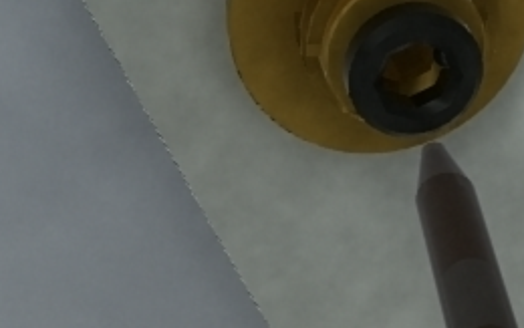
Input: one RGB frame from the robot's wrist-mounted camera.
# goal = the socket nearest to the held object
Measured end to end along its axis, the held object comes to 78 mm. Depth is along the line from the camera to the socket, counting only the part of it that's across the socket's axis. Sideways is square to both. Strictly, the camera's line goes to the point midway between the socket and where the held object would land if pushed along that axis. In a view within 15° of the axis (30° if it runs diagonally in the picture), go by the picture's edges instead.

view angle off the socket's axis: 29 deg
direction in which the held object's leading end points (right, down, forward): [-0.14, -0.42, 0.90]
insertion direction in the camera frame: [-0.24, -0.36, 0.90]
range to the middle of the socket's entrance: 20.5 cm
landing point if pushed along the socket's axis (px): (428, 142)
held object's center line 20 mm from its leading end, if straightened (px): (473, 231)
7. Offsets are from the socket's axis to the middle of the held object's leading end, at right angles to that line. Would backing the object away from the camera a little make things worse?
Yes
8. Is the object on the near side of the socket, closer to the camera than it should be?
No
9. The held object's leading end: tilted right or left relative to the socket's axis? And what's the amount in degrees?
right, 6 deg
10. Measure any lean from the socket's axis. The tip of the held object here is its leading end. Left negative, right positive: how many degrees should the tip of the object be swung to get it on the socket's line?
-6°
